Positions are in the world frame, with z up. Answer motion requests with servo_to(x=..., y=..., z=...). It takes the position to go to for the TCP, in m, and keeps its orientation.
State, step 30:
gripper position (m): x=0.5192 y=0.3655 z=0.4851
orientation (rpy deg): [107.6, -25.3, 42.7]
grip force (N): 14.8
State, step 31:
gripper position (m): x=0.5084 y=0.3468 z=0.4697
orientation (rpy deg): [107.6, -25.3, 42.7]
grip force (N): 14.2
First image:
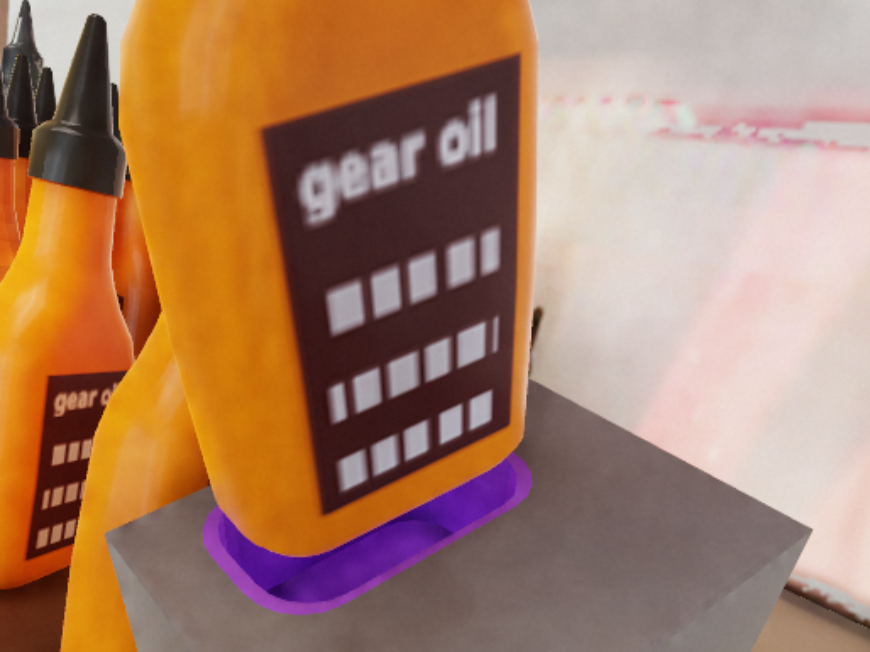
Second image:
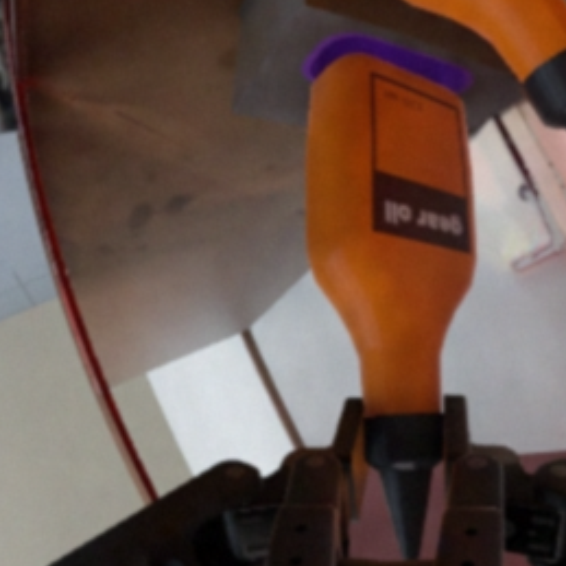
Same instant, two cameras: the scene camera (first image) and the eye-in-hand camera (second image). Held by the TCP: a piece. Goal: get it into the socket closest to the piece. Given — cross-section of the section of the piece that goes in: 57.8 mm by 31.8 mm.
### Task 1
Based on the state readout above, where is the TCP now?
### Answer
x=0.5084 y=0.3468 z=0.4697
